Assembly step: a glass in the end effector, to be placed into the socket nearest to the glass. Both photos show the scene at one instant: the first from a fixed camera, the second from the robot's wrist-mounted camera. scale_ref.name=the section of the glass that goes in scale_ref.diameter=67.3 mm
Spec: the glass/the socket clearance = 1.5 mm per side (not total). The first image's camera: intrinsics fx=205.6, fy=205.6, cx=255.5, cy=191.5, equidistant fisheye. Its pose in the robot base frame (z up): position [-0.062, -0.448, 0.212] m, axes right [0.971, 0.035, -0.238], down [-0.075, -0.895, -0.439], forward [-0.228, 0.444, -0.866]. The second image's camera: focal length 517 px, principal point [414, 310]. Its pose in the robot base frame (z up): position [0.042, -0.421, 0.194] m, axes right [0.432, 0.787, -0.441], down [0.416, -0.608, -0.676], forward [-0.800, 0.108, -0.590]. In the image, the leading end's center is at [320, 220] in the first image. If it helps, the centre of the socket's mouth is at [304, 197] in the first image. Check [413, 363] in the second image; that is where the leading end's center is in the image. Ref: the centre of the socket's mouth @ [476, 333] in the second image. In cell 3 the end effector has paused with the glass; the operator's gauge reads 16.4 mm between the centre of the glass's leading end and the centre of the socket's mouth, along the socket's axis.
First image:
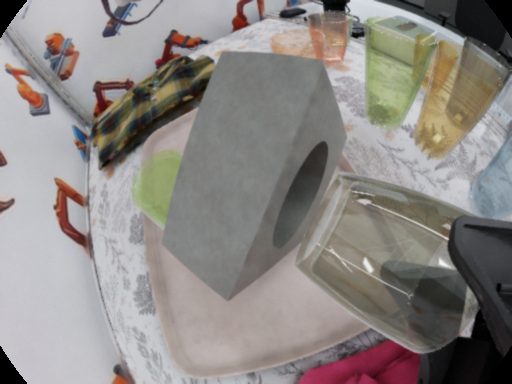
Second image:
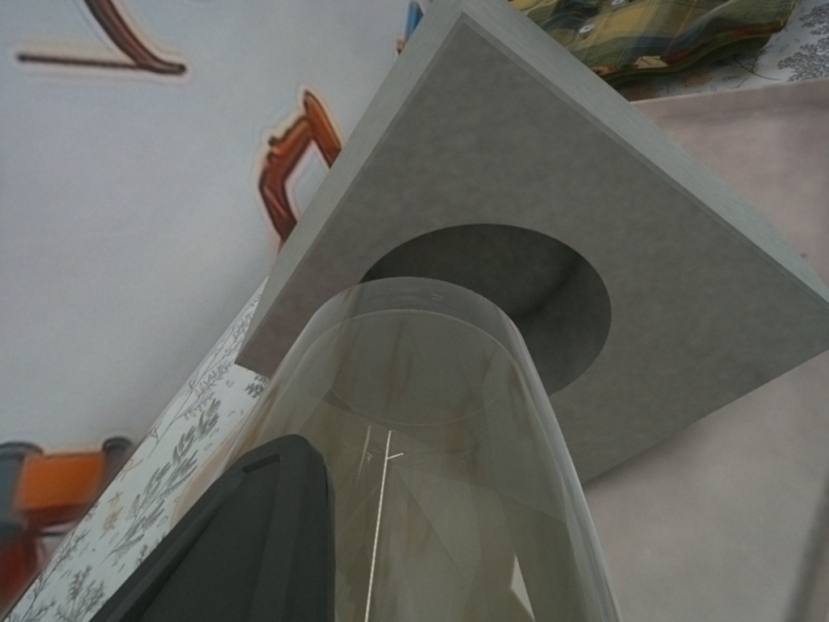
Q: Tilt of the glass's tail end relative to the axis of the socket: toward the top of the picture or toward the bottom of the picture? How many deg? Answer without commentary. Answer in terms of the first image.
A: 0°

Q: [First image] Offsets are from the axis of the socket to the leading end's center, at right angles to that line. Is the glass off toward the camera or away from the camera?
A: toward the camera

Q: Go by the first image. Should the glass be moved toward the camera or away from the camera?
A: away from the camera

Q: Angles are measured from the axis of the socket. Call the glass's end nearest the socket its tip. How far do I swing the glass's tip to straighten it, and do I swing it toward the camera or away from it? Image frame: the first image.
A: 2°, toward the camera

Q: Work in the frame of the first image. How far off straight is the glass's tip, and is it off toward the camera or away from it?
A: 2°, away from the camera

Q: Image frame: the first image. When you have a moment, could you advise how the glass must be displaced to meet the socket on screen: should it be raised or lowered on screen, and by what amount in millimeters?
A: Raised, 8 mm

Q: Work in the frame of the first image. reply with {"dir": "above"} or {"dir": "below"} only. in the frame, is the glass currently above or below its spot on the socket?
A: {"dir": "below"}
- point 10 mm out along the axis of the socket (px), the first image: [319, 204]
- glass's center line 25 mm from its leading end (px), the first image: [363, 241]
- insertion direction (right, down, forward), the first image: [-0.81, -0.41, 0.43]
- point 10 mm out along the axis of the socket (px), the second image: [478, 361]
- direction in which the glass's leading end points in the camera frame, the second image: [0.06, -0.66, 0.75]
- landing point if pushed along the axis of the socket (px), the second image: [416, 317]
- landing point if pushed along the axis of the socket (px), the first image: [292, 206]
